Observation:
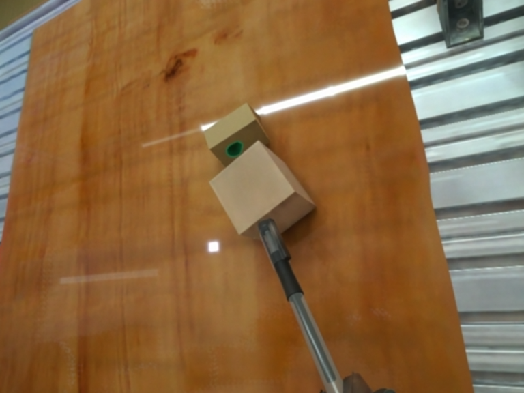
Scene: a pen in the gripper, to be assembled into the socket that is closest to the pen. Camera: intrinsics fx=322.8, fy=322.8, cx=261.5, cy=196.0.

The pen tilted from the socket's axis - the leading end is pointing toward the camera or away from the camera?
away
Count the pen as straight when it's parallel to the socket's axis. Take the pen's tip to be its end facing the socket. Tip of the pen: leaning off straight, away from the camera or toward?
Away
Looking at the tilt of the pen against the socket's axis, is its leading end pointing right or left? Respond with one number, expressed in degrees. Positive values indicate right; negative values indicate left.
-1.3
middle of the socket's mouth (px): [235, 149]
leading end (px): [265, 223]
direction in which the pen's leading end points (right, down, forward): [-0.30, -0.63, 0.72]
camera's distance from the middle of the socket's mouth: 32.5 cm
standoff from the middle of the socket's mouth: 101.6 mm
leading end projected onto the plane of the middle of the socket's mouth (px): [235, 149]
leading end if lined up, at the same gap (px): [264, 223]
